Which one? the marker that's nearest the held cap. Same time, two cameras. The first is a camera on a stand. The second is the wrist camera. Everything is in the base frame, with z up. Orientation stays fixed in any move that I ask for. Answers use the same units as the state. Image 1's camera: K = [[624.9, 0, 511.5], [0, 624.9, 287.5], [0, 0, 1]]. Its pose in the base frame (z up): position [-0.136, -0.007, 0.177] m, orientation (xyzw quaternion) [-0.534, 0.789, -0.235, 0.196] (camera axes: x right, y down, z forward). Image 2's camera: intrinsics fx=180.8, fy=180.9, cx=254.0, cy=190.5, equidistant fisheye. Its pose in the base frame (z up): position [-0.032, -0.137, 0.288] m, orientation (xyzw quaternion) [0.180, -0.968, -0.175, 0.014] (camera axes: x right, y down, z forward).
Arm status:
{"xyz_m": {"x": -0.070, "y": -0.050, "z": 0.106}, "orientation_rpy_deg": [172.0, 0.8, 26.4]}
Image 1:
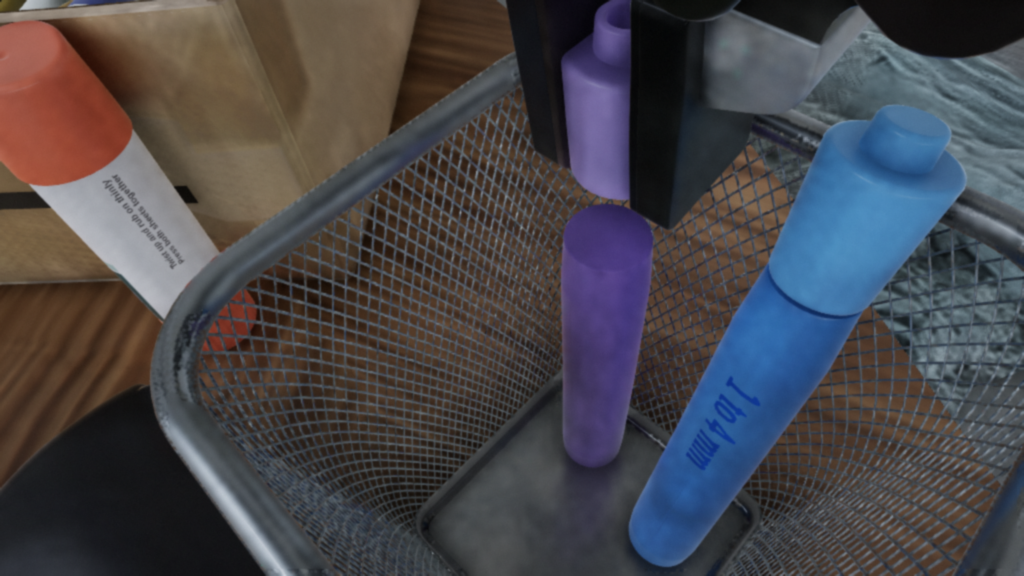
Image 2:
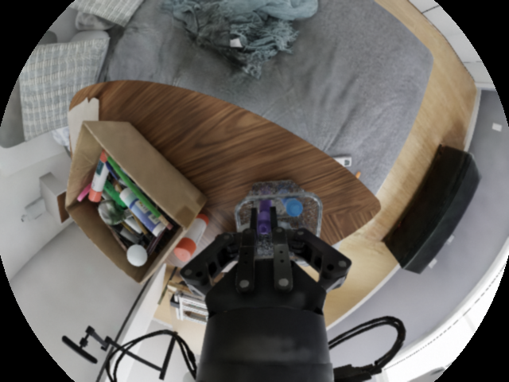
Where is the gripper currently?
{"x": -0.070, "y": -0.050, "z": 0.106}

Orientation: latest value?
[172.0, 0.8, 26.4]

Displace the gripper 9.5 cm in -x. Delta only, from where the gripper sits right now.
{"x": -0.095, "y": 0.000, "z": 0.000}
